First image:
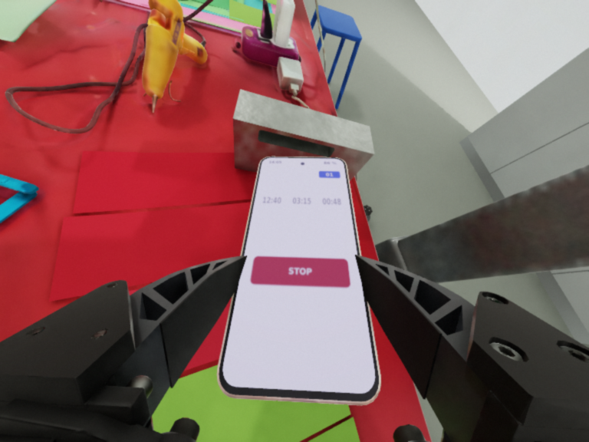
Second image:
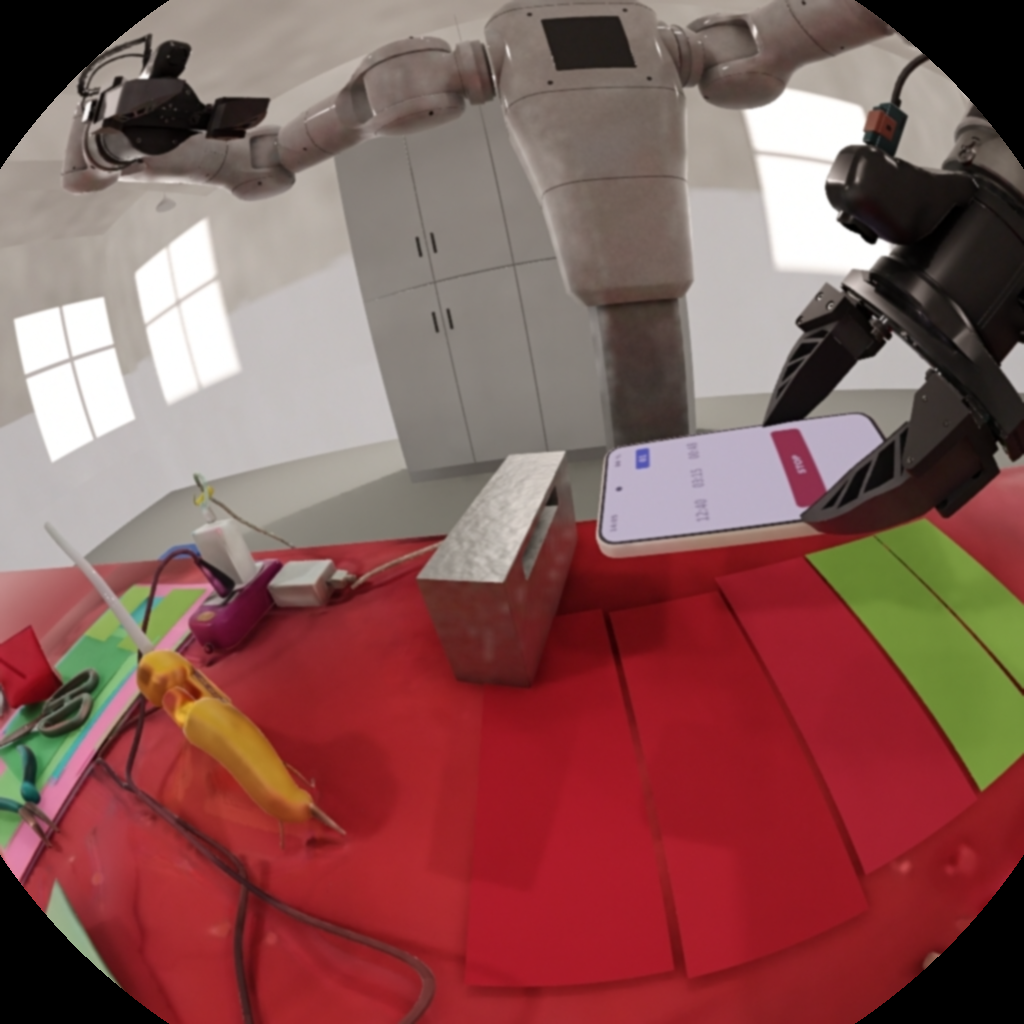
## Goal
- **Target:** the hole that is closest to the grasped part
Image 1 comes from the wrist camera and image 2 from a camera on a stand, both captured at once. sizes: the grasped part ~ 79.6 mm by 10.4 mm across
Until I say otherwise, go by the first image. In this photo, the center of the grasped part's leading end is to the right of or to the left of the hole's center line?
right
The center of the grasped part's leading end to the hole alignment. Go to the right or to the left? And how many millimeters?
left, 6 mm
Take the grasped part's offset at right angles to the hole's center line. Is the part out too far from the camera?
No
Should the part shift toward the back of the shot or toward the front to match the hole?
Toward the back
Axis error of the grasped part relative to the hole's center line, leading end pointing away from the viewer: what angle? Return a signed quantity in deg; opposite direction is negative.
8
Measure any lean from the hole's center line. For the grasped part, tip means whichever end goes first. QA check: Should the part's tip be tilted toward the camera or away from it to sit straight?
The tip should be tilted 8° toward the camera.
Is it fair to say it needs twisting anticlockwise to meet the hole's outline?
No
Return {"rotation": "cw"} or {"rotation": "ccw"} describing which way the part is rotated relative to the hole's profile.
{"rotation": "ccw"}
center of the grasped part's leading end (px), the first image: (302, 160)
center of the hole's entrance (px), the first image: (297, 144)
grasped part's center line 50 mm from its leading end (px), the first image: (301, 202)
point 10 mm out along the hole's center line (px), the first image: (296, 151)
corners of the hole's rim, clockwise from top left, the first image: (258, 129), (335, 148), (329, 157), (257, 140)
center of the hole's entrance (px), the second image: (542, 527)
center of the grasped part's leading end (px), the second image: (601, 498)
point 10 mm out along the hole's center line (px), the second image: (559, 526)
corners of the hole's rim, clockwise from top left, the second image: (555, 483), (558, 504), (526, 583), (521, 558)
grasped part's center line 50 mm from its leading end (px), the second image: (693, 486)
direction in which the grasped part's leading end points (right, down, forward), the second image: [-0.90, 0.12, 0.42]
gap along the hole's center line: 36 mm
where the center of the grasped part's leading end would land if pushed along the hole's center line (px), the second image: (539, 500)
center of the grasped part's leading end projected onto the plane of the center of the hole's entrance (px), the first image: (303, 133)
